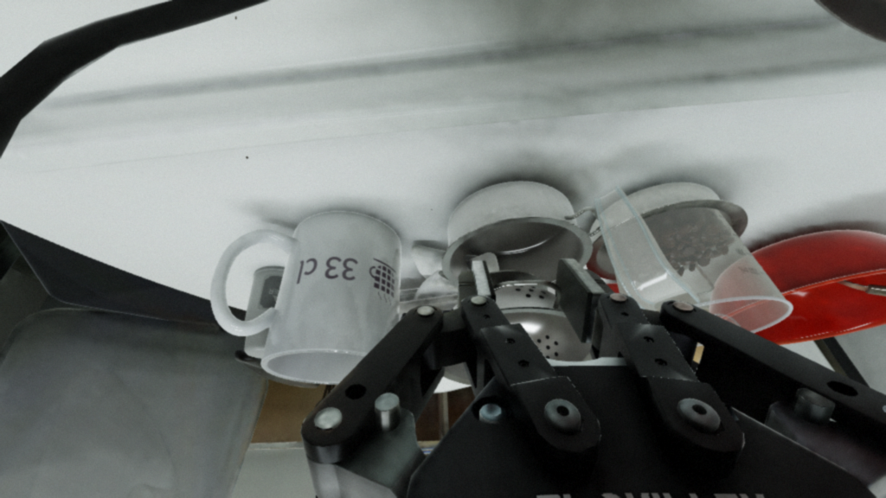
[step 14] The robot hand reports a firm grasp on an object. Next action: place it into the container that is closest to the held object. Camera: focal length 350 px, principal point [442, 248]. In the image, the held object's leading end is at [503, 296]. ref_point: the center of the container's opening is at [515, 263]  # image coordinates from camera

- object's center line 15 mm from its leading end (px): [506, 316]
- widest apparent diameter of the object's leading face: 87 px
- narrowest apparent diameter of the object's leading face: 48 px
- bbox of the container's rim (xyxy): [448, 222, 584, 292]
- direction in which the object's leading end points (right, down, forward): [0.00, -0.75, 0.66]
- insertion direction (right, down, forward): [-0.03, -0.84, 0.55]
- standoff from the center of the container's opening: 23.1 mm
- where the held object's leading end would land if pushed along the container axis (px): [499, 266]
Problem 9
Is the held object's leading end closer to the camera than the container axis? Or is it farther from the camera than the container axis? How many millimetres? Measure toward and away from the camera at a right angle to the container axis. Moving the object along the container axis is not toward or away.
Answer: farther, 0.7 mm
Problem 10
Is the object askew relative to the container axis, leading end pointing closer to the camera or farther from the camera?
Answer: farther
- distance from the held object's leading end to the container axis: 11.0 mm
